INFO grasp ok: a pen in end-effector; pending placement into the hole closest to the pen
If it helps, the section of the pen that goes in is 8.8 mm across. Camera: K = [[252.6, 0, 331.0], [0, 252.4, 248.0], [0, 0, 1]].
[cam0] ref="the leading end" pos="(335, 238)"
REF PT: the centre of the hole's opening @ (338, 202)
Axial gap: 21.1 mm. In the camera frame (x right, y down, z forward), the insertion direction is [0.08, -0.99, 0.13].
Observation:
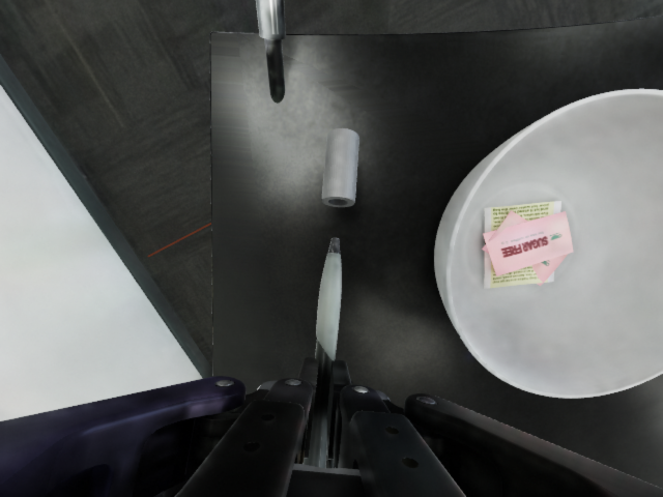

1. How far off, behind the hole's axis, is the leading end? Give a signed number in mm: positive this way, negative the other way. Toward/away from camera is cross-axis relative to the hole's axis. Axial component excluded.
-6

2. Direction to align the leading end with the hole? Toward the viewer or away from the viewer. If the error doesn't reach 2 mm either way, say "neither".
Away

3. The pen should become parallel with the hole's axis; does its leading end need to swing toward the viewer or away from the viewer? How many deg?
6 degrees toward

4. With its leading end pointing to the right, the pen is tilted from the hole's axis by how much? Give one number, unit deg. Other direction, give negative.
1

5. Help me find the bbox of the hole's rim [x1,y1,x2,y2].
[328, 198, 348, 205]

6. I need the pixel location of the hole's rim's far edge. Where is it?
(338, 205)

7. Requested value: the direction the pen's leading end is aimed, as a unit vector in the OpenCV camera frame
[0.09, -0.97, 0.24]

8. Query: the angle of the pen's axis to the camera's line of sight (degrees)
74

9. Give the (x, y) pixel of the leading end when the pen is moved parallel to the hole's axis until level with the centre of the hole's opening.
(338, 198)

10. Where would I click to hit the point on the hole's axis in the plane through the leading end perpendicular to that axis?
(335, 240)
